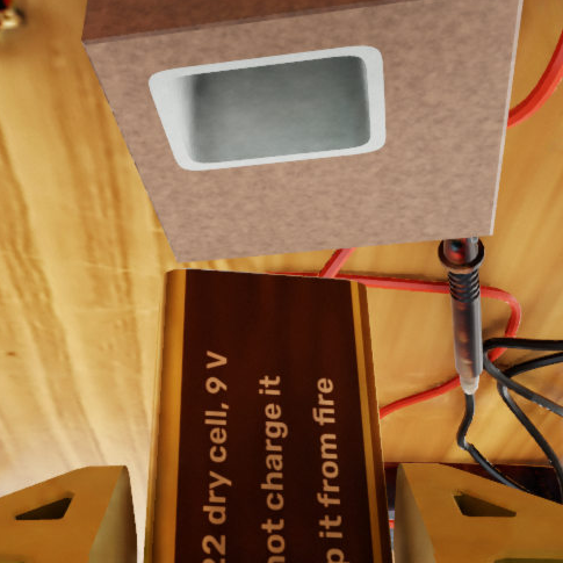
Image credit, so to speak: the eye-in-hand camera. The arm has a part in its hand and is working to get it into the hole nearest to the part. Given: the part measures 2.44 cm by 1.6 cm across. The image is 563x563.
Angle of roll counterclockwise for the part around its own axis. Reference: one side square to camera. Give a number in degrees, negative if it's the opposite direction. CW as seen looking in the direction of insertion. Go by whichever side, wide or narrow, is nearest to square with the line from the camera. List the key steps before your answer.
Across its leading end, its midline runs from (159, 295) to (354, 308)
Square to the camera, that would run from (160, 303) to (357, 301)
So it's rolled about 9° clockwise
Final answer: -9
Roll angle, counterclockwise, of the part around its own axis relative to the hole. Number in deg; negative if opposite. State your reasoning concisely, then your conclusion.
Across its leading end, its midline runs from (159, 295) to (354, 308)
Matched to the hole, that would run from (162, 309) to (357, 294)
So it's rolled about 17° clockwise
Final answer: -17
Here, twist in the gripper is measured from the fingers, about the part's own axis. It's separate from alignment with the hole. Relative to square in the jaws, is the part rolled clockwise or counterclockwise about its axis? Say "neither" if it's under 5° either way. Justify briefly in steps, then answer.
Across its leading end, its midline runs from (159, 295) to (354, 308)
Square in the fingers, that would run from (160, 303) to (357, 300)
So it's rolled about 10° clockwise
Final answer: Clockwise
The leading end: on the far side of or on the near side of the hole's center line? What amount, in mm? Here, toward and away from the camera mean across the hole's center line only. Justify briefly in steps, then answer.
Leading end at (258, 302), hole at (271, 113)
Gap along the axis ≈ 33.3 mm
Pushed straight in, it lands at (255, 102)
Its miss has a component of 11.9 px to the near side
Scale that way ≈ 4.61 px/mm
Offset = 11.9 / 4.61 = 2.6 mm
Final answer: 2.6 mm to the near side
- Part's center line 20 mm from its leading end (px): (260, 460)
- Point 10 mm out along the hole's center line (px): (272, 166)
